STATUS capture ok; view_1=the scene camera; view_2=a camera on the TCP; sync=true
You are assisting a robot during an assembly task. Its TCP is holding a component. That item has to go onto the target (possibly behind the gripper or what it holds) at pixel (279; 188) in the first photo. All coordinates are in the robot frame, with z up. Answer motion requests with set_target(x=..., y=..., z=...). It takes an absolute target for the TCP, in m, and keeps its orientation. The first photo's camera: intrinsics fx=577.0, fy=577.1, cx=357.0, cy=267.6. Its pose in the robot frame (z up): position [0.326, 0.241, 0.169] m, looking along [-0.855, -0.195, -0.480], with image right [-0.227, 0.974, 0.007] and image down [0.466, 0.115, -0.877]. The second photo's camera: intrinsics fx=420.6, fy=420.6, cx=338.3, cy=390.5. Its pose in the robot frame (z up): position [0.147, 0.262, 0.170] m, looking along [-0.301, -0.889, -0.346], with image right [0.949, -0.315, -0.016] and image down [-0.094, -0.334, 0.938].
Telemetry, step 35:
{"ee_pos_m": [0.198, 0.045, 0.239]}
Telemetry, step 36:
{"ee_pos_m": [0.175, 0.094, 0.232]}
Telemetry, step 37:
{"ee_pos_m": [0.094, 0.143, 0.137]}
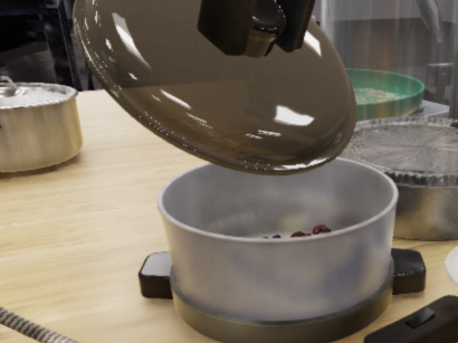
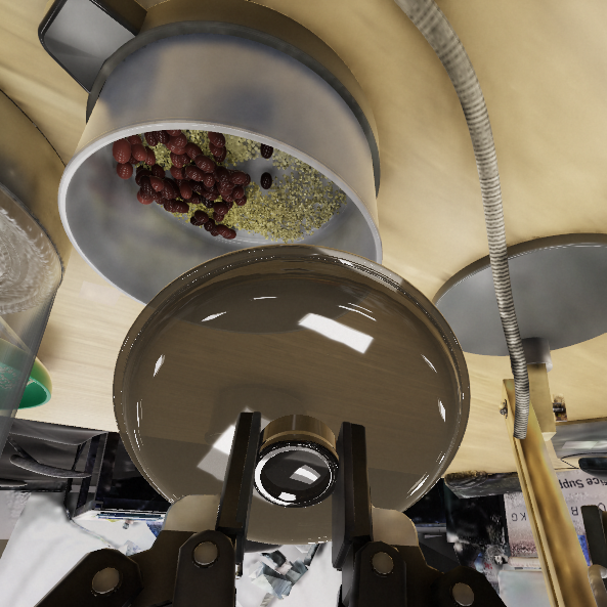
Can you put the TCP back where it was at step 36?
set_target(x=0.175, y=0.094, z=0.232)

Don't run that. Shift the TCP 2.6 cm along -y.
set_target(x=0.094, y=0.117, z=0.137)
